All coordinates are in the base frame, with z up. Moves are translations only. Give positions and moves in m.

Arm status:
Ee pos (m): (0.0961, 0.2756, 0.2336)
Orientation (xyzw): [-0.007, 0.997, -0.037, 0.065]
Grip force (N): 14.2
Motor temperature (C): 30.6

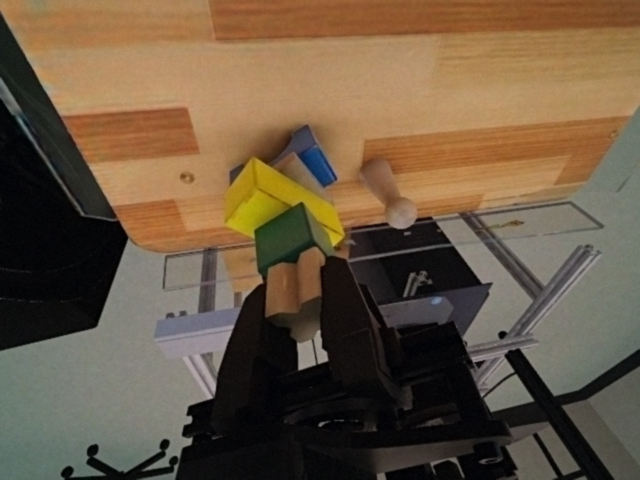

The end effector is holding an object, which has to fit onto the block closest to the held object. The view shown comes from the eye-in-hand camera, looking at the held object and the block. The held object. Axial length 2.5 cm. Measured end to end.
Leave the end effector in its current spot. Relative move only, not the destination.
(0.0000, 0.0000, 0.0000)
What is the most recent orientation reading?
[-0.007, 0.997, -0.037, 0.065]
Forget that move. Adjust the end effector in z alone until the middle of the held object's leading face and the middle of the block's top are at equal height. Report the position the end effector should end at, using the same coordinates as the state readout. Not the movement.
(0.0961, 0.2756, 0.2303)
